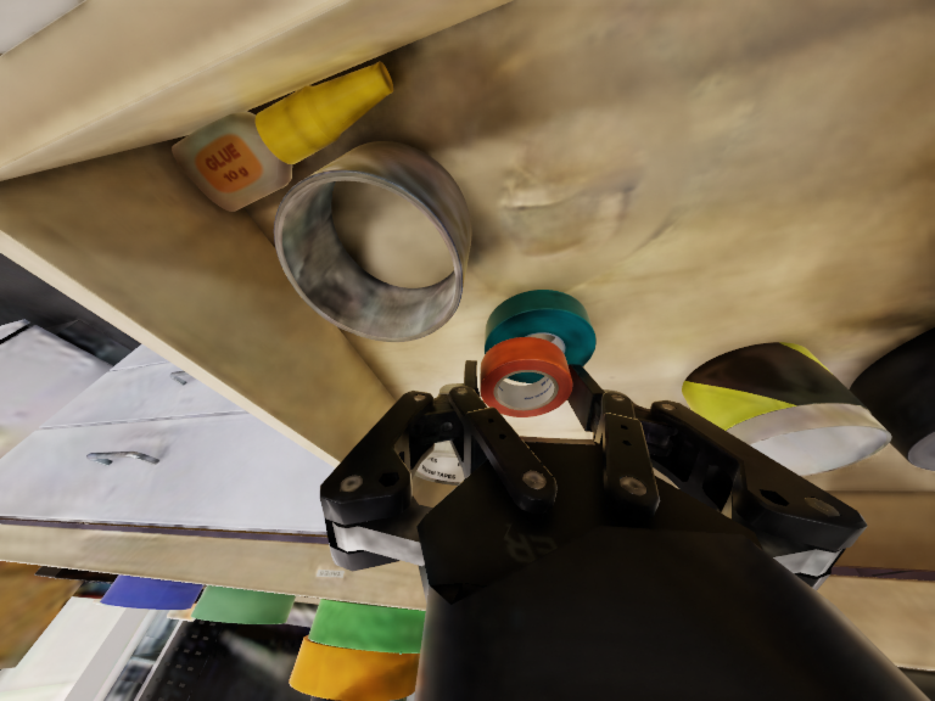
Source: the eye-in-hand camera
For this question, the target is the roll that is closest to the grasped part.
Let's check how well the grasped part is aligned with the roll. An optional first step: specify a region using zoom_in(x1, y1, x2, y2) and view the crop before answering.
zoom_in(400, 210, 680, 490)
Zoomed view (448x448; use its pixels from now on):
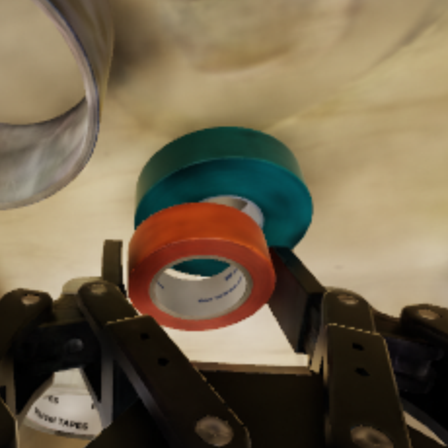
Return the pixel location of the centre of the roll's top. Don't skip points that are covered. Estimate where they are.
(220, 226)
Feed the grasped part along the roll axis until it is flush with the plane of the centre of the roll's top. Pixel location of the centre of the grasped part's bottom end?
(192, 221)
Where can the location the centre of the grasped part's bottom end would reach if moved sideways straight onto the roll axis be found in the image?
(224, 257)
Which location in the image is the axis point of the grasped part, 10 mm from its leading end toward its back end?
(197, 271)
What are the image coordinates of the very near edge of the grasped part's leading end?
(187, 201)
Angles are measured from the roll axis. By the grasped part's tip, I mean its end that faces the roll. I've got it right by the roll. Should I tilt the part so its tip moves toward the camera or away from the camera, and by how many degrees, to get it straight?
Tip toward the camera, 4°
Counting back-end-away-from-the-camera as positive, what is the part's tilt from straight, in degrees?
-4 degrees
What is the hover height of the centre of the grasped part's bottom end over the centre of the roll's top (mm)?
16.8
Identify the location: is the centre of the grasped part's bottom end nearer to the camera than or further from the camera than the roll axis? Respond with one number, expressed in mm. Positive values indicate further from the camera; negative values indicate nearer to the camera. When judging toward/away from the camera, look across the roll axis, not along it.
-4.8
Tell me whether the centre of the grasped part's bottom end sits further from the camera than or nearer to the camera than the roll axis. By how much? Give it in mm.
4.8 mm nearer
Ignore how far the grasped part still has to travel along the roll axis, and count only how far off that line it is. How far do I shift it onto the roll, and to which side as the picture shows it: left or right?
11.3 mm to the right
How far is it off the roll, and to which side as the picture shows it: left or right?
11.3 mm to the left
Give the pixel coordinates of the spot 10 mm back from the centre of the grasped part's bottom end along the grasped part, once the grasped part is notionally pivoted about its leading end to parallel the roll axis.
(196, 272)
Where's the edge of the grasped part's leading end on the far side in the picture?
(200, 294)
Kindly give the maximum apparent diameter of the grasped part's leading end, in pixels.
138
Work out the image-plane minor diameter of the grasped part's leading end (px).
92
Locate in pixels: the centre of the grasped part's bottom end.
(194, 252)
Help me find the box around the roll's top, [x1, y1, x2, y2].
[134, 157, 312, 277]
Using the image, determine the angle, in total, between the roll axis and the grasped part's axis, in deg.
5
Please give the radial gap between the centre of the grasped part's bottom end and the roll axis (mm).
12.3
